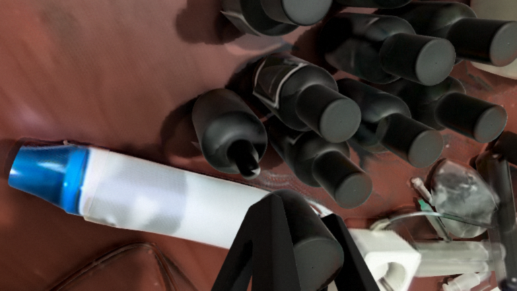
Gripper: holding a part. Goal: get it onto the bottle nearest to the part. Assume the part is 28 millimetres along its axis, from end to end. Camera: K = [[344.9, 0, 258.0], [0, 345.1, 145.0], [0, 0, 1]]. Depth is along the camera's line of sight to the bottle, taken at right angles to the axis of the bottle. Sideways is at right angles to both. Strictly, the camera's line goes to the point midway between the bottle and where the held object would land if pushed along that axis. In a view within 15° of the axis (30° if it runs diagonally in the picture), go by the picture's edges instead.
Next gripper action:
It's lined up and straight, so slide it straight on.
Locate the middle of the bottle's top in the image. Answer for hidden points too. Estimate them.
(250, 170)
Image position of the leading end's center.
(279, 213)
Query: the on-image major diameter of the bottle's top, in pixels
21 px
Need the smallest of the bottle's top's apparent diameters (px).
18 px
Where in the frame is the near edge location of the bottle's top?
(246, 162)
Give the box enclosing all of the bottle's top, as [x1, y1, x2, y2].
[240, 161, 260, 179]
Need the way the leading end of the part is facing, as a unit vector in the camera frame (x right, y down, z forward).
[-0.28, -0.37, 0.88]
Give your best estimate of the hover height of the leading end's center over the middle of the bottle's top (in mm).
33.3 mm
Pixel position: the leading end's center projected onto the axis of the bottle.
(273, 212)
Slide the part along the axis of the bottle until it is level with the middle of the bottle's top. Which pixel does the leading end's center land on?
(255, 171)
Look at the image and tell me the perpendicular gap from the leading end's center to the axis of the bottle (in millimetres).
2.4 mm
